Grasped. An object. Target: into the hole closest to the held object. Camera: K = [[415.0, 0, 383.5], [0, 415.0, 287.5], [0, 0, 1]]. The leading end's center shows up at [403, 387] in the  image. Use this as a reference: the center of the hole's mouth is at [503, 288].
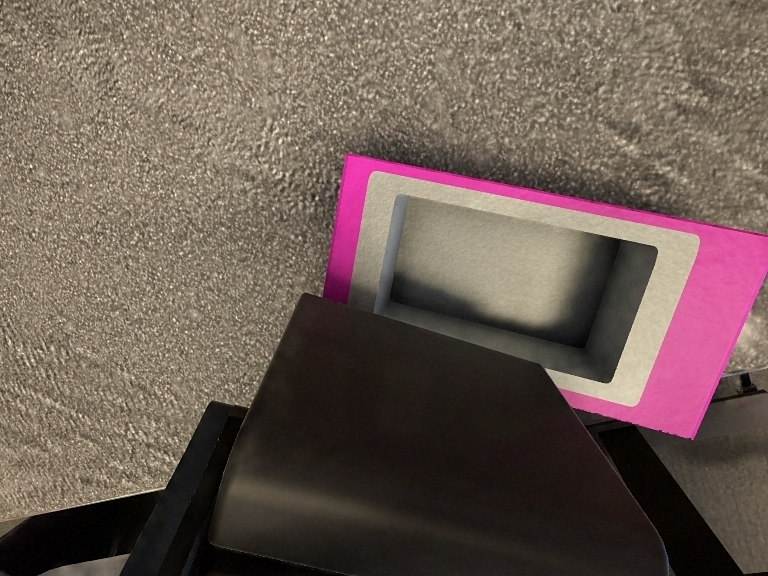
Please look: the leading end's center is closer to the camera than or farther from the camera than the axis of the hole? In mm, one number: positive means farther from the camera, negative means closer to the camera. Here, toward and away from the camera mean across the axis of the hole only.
30.2
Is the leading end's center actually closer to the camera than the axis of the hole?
no
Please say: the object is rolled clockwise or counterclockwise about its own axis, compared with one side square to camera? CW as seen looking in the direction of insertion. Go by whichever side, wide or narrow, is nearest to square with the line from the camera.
clockwise
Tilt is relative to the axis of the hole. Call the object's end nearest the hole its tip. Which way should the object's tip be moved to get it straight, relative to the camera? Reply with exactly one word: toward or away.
away
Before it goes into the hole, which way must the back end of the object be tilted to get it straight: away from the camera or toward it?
The back end must be tilted 7.5° toward the camera.
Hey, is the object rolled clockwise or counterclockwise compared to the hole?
clockwise
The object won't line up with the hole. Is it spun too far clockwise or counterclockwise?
It's spun 8.3° too far clockwise.
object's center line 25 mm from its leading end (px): [410, 449]
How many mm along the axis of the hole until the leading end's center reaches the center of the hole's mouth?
Can't tell exactly from nearly end-on: probably 9 to 22 mm. A side view would settle it.
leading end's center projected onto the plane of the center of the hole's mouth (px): [409, 372]
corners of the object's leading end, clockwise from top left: [302, 290], [544, 364], [488, 468], [267, 410]
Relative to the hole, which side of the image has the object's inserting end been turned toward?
Left
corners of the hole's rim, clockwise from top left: [396, 192], [661, 247], [610, 385], [370, 323]
